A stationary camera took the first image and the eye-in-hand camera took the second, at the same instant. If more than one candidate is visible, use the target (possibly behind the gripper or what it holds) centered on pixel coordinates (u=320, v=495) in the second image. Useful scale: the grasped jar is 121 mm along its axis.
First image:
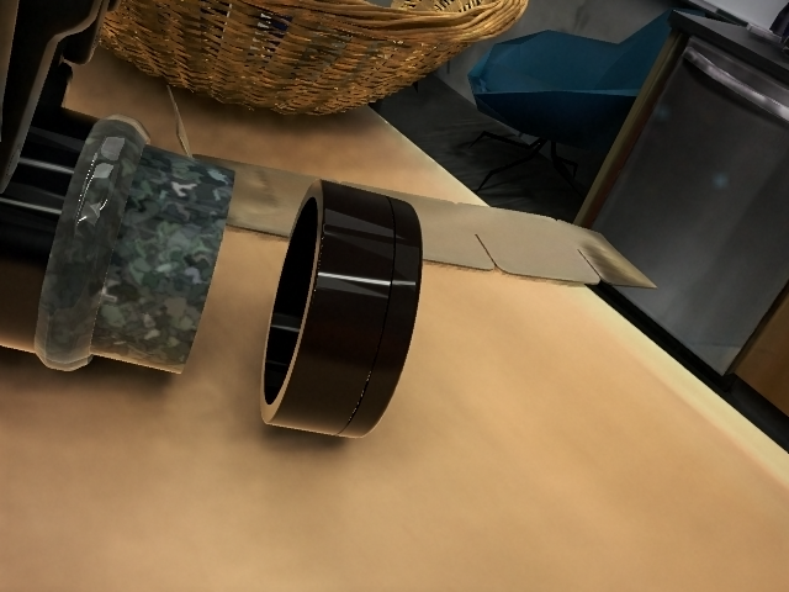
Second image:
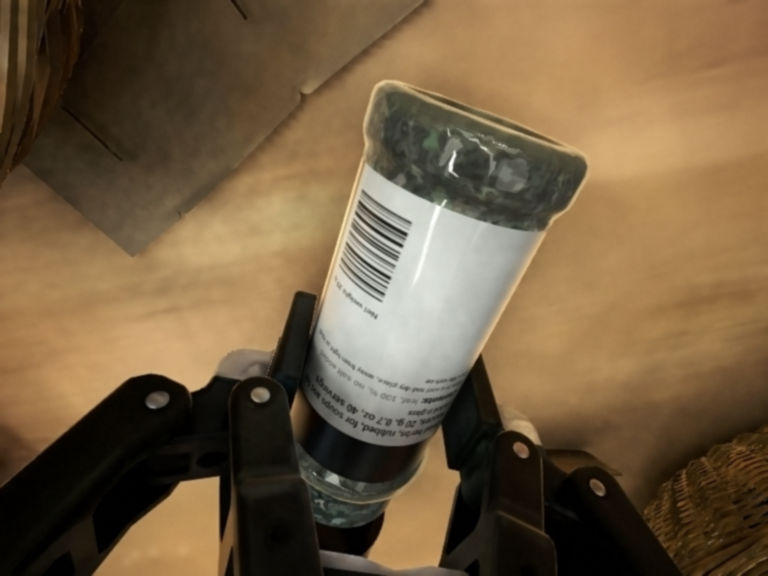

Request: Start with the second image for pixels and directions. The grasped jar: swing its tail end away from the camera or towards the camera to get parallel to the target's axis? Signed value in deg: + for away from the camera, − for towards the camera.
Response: 2
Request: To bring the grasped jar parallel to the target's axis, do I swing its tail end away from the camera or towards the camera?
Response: away
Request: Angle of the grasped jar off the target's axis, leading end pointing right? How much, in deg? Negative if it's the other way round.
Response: -1
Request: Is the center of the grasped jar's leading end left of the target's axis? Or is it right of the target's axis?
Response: right
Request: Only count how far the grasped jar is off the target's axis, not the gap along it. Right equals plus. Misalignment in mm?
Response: 2.8 mm
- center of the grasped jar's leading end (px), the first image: [206, 271]
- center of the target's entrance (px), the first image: [289, 299]
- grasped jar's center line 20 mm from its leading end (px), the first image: [102, 244]
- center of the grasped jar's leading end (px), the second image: [339, 468]
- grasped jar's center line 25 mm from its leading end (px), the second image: [359, 419]
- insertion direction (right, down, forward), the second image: [-0.30, 0.85, 0.43]
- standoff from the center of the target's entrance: 16.9 mm
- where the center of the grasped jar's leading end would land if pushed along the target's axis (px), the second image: [327, 498]
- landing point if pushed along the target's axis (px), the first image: [290, 289]
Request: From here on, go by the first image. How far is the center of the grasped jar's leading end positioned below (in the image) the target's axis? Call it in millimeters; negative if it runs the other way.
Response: -2.2
